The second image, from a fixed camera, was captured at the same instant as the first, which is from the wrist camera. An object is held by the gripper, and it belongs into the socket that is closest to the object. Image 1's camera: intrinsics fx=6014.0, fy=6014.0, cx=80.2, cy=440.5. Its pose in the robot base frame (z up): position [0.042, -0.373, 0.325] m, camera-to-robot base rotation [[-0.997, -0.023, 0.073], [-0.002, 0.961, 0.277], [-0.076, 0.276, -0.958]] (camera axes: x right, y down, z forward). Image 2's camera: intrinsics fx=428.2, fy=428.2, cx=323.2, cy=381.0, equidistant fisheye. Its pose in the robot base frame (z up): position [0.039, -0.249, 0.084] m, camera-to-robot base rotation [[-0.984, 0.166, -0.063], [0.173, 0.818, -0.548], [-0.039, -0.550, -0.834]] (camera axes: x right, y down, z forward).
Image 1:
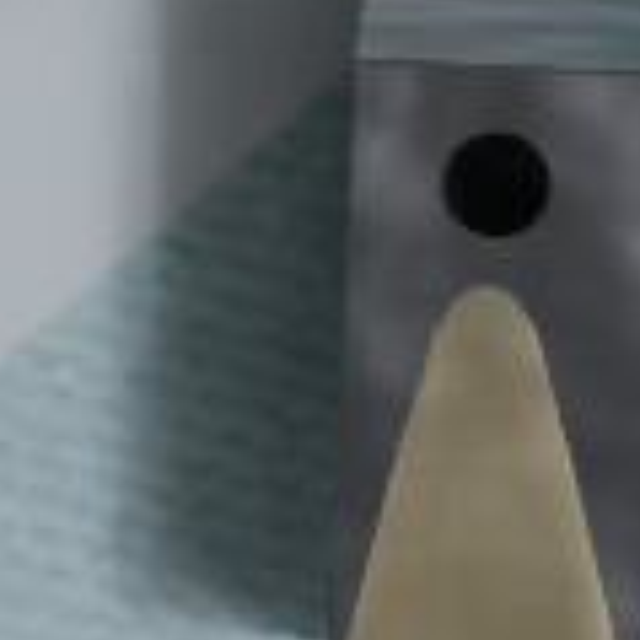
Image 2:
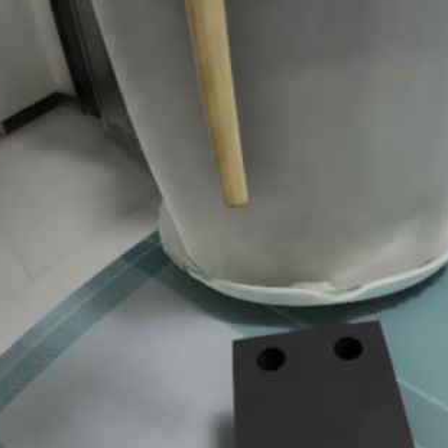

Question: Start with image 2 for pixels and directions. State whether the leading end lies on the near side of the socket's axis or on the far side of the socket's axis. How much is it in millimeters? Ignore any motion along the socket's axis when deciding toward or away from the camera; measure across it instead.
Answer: 1.6 mm to the far side
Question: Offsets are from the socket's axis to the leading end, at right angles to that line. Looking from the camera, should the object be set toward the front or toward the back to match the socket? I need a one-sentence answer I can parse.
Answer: It should be set toward the front.
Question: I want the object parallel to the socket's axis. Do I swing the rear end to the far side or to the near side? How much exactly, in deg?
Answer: 12° to the near side
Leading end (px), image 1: (485, 321)
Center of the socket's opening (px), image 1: (496, 185)
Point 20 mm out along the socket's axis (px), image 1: (492, 280)
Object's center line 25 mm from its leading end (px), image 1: (485, 346)
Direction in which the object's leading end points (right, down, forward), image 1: [0.07, -0.06, 1.00]
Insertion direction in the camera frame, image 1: [0.08, -0.28, 0.96]
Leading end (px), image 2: (236, 206)
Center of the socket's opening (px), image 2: (270, 359)
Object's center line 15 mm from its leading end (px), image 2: (219, 102)
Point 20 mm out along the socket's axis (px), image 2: (253, 283)
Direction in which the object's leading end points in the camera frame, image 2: [0.07, 0.72, 0.70]
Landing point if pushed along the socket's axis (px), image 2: (269, 353)
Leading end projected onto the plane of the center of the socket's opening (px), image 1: (493, 156)
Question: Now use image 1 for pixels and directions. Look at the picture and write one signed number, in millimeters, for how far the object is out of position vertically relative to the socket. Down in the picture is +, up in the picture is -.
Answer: -1.5 mm
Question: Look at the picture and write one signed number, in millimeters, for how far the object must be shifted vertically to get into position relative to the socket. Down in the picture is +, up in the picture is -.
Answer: +1.5 mm
